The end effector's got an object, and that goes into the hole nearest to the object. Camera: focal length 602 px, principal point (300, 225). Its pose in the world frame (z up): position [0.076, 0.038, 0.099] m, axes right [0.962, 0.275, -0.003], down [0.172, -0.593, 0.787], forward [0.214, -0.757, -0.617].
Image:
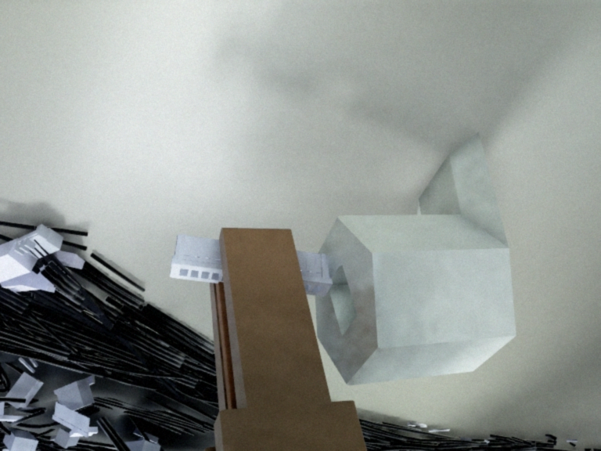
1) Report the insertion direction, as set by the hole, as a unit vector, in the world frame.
[0.97, 0.00, -0.23]
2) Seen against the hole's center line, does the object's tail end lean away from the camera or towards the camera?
away
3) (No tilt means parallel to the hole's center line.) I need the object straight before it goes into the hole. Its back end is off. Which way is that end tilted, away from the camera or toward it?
Away from the camera.
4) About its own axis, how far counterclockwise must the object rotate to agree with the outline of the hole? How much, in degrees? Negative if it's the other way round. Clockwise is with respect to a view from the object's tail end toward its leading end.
-1.9
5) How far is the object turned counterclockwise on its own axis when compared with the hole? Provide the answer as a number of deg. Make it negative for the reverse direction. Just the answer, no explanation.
1.9
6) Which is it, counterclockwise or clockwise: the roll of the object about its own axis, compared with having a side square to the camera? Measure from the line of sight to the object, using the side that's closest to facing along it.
counterclockwise
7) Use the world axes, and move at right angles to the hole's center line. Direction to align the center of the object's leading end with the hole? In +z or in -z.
+z
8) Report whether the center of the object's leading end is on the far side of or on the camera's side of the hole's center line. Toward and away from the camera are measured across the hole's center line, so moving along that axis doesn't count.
far side
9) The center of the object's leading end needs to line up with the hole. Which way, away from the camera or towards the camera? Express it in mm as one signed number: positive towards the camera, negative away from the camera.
4.9
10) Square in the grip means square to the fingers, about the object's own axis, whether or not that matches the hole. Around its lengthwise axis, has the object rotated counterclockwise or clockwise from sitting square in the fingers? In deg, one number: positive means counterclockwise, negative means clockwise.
1.1
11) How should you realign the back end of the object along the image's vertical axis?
Tilt it down
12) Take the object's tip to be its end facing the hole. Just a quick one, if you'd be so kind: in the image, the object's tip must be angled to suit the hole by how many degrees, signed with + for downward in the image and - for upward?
-9.8°
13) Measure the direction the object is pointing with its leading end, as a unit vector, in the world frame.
[1.00, 0.02, -0.02]
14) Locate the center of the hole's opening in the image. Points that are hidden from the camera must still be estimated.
(341, 299)
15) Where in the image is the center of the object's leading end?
(328, 274)
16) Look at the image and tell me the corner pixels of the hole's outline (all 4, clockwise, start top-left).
(341, 262), (357, 315), (341, 336), (327, 285)
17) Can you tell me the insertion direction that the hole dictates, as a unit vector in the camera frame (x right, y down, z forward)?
[0.94, -0.01, 0.35]
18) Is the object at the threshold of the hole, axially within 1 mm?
yes
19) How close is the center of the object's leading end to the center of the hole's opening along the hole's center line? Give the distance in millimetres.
0.5 mm
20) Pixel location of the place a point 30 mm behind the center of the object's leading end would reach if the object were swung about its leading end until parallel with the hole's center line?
(179, 281)
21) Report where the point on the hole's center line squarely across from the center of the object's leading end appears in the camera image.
(339, 299)
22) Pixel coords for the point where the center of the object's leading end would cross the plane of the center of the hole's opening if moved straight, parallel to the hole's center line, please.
(330, 274)
